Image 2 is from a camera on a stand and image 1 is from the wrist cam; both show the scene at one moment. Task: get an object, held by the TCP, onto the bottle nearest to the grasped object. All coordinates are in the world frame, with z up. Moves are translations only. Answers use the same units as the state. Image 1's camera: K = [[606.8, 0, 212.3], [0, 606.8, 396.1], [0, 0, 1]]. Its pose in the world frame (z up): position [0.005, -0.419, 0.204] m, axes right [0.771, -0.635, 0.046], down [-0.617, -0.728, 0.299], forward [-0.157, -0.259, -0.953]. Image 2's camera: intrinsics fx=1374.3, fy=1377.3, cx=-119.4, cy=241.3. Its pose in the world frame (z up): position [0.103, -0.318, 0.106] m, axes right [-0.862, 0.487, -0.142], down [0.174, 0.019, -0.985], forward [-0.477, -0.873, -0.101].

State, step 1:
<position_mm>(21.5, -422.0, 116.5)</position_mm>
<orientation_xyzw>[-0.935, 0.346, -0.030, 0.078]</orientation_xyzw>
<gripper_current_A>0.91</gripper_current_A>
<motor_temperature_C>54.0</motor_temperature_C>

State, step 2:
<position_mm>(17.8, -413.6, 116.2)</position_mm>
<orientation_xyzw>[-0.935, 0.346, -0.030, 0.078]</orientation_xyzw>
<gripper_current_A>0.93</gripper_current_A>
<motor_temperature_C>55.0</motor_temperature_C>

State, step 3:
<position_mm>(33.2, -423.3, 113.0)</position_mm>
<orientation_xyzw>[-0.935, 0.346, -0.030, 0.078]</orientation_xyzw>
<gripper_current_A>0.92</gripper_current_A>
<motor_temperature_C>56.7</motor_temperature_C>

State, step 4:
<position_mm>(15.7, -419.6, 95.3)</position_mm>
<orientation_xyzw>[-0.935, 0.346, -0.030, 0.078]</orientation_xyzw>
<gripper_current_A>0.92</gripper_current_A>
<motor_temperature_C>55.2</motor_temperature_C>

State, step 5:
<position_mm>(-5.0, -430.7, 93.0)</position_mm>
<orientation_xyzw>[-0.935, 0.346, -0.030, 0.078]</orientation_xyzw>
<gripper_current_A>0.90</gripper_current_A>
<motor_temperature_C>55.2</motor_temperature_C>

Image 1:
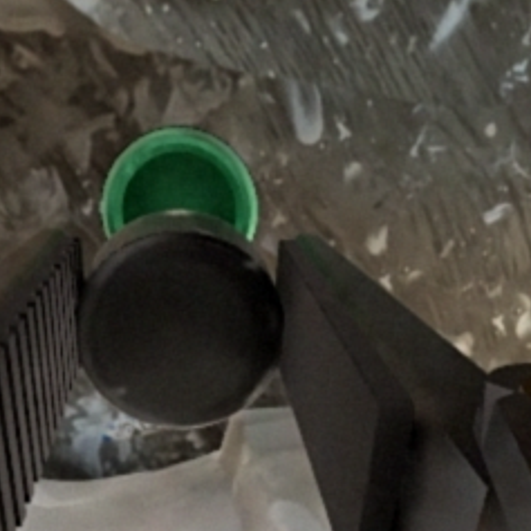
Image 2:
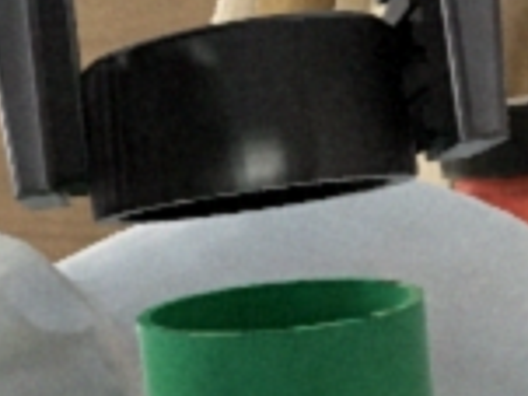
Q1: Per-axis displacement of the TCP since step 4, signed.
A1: (-20.7, -11.1, -2.3)
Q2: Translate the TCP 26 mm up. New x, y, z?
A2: (-5.0, -430.7, 119.0)
